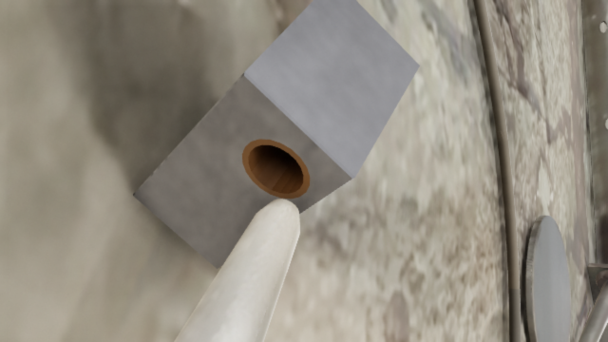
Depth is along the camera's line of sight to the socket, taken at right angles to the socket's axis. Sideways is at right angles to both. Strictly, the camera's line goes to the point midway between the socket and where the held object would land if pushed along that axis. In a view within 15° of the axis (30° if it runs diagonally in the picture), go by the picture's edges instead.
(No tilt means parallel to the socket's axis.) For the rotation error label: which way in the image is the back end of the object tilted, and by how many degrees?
Right, 5°
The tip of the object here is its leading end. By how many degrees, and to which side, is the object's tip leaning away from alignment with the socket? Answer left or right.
5 degrees, left
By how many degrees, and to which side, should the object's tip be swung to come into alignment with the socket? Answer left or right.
5 degrees, right
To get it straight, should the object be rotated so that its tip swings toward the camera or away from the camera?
Toward the camera
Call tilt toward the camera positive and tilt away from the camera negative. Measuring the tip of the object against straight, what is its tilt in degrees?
-9°
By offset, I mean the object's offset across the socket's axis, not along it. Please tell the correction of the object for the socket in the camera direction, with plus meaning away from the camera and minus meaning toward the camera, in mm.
-2.6 mm
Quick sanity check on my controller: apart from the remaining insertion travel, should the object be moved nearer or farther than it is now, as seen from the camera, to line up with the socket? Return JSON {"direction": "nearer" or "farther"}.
{"direction": "nearer"}
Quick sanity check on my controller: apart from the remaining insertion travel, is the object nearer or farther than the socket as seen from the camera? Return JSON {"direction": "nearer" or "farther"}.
{"direction": "farther"}
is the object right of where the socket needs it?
yes
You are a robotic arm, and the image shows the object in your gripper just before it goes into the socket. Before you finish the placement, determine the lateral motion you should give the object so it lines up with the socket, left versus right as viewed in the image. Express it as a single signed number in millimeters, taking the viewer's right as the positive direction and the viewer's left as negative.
-6.1 mm
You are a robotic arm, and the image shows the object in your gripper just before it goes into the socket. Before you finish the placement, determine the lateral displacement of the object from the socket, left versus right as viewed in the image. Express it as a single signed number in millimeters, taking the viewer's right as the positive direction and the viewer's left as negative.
+6.1 mm
